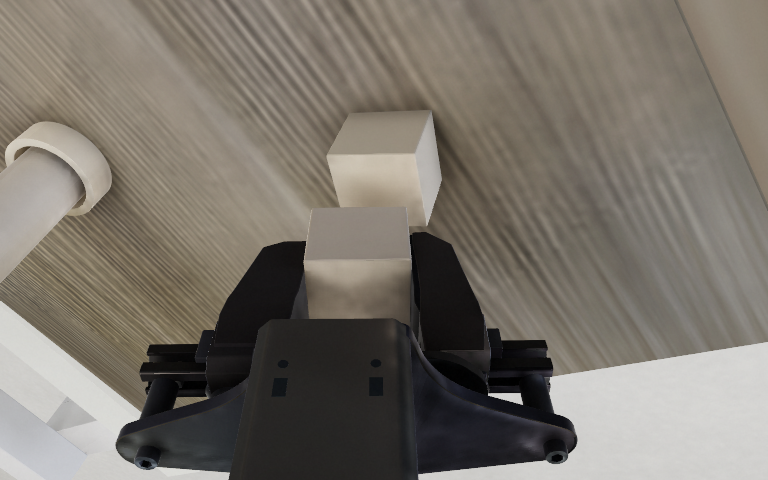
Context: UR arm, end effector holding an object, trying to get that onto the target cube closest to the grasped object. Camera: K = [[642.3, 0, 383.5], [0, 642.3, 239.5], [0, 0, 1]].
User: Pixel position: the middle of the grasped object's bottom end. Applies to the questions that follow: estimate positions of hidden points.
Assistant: [360, 246]
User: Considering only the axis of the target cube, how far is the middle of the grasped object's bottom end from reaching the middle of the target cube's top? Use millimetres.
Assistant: 20.9 mm
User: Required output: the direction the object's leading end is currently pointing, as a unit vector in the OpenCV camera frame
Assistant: [-0.02, -0.56, 0.83]
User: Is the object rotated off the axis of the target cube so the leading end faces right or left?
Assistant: left
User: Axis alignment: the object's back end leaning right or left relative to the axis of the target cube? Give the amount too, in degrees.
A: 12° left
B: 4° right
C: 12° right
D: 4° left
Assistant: C
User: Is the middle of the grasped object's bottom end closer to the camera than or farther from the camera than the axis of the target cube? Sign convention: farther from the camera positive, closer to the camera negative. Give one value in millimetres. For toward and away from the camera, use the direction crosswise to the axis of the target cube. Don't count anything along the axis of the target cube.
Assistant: 5.6
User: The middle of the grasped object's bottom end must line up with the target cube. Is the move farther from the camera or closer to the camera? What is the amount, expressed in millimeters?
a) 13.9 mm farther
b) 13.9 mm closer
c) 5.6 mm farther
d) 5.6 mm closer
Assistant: d
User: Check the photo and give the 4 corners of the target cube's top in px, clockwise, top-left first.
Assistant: [324, 154], [415, 154], [428, 228], [344, 226]
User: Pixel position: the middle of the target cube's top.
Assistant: [377, 192]
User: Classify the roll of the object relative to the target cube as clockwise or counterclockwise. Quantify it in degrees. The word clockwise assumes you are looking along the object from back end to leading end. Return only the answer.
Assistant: clockwise, 9°
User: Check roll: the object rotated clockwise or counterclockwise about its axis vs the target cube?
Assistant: clockwise
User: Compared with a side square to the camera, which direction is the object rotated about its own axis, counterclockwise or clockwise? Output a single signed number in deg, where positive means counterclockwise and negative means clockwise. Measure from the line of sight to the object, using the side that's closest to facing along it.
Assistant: 2
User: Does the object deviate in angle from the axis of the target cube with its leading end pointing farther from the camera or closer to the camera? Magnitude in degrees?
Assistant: farther, 13°
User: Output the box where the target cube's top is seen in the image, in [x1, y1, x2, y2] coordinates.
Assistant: [324, 154, 428, 228]
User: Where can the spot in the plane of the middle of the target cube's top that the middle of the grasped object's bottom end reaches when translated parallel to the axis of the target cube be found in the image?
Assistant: [377, 206]
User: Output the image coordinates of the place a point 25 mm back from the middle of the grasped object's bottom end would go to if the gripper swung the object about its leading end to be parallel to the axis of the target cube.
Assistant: [336, 304]
